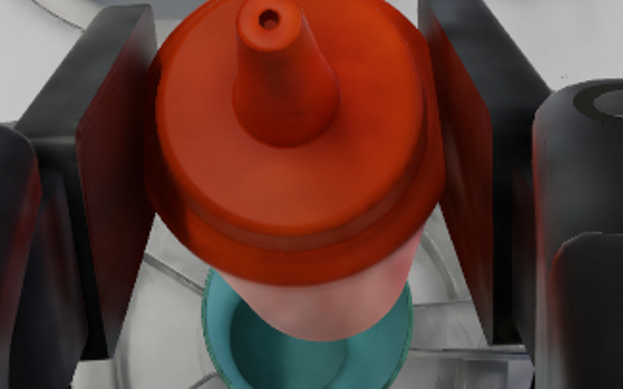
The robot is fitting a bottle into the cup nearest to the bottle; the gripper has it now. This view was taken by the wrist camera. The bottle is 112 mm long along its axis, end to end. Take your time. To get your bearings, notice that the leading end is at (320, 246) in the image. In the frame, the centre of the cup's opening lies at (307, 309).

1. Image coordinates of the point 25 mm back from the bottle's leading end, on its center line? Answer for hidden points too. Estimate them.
(315, 222)
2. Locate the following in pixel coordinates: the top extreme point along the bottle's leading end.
(318, 158)
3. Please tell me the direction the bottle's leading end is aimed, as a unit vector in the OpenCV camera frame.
[0.09, 0.41, 0.91]
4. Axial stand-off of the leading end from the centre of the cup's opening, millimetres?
Can't tell exactly when looking along the axis: probably 34 to 57 mm. A look from the side would settle it.
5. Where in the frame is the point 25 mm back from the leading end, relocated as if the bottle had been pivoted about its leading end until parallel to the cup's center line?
(336, 218)
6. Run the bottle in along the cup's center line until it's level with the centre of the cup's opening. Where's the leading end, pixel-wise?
(303, 276)
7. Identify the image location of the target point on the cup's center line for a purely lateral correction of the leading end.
(325, 285)
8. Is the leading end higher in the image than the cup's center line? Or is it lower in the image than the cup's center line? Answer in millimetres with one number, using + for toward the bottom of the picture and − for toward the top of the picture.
-7
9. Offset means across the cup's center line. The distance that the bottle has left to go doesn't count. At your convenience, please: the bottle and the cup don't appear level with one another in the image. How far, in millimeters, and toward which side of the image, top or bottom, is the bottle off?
Toward the top, 7 mm
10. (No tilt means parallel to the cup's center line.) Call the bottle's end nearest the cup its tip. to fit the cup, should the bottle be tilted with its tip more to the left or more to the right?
left
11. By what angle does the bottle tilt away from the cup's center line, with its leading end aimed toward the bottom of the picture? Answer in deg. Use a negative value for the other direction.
-1.3
